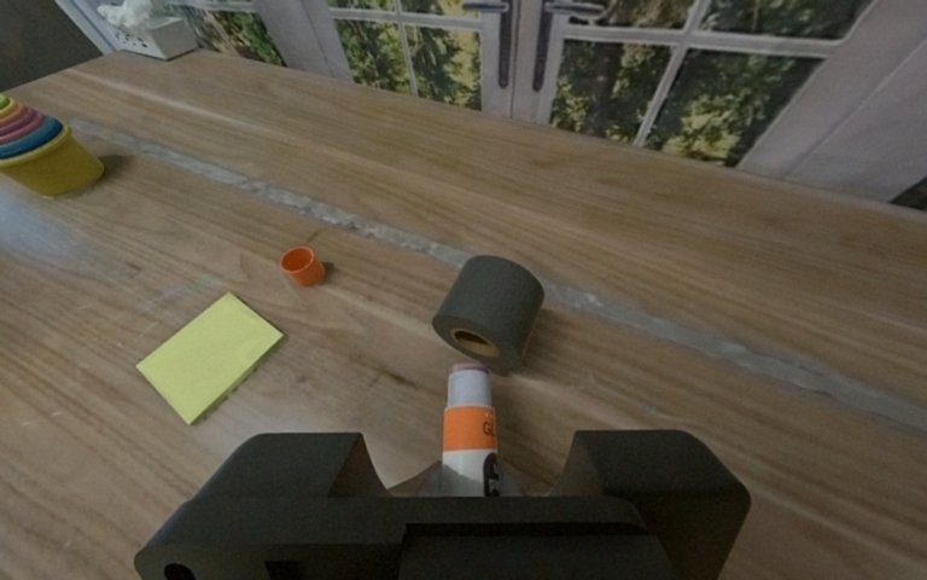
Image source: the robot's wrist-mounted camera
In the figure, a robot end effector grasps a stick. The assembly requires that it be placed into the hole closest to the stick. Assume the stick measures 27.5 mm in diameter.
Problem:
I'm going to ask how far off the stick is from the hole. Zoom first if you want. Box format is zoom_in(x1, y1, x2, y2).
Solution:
zoom_in(320, 270, 560, 510)
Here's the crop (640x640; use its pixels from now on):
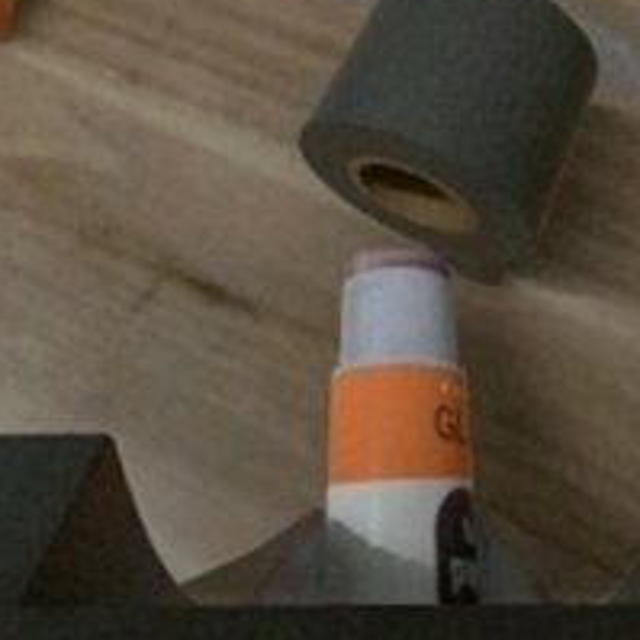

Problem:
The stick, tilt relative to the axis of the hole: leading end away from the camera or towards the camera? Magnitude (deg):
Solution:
10° away

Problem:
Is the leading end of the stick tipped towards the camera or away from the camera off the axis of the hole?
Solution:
away

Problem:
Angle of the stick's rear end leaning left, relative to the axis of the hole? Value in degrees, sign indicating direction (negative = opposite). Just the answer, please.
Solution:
-24

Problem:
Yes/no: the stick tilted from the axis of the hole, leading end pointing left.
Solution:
yes
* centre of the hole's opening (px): [411, 196]
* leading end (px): [396, 263]
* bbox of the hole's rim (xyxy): [358, 163, 466, 228]
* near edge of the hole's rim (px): [420, 176]
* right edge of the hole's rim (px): [465, 223]
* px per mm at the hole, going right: 4.2
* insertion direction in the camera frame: [0.42, -0.77, 0.48]
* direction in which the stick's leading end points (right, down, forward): [0.00, -0.79, 0.61]
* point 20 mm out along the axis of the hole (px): [375, 273]
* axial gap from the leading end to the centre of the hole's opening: 1.62 cm
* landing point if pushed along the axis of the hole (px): [425, 201]
